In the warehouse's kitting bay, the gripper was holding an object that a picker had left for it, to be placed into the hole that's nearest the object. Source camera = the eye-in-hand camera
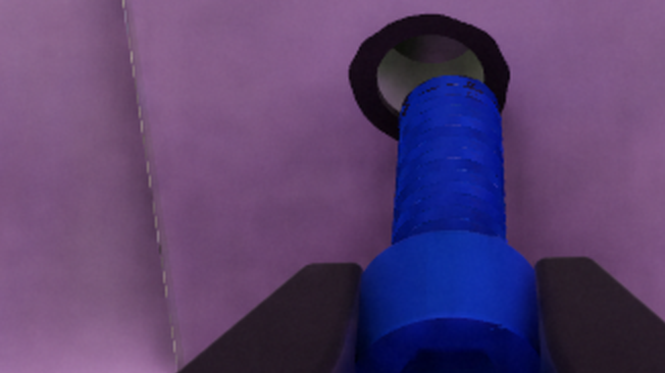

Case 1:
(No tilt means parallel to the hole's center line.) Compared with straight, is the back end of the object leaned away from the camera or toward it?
Away from the camera
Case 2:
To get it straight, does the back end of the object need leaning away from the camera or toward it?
Toward the camera
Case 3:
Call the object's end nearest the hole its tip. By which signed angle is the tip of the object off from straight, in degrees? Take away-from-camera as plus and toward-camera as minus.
-5°
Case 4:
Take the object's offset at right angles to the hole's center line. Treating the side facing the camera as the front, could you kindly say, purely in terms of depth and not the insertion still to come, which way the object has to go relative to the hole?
Toward the front
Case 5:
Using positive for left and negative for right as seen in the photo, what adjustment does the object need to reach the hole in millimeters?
+1.6 mm
